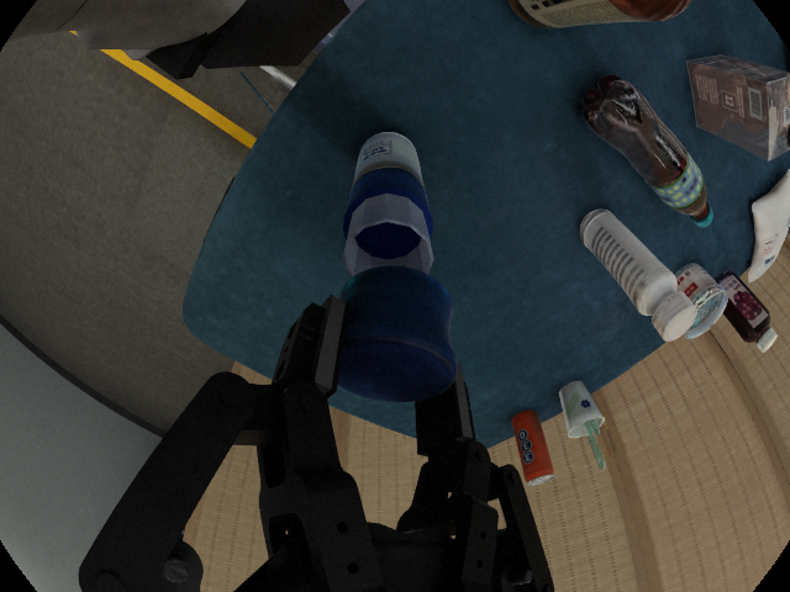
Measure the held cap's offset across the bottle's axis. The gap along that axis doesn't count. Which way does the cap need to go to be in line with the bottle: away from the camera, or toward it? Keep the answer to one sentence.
It needs to go toward the camera.
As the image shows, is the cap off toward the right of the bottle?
Yes
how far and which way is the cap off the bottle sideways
2.9 mm right
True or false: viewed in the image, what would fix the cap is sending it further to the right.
False
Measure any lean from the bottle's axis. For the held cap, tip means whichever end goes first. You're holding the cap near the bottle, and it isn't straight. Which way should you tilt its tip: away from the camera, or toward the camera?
away
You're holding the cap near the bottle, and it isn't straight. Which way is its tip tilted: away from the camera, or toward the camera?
toward
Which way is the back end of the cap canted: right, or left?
It's canted left.
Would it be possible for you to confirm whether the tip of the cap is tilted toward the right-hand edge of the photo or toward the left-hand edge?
It is tilted toward the right-hand edge.
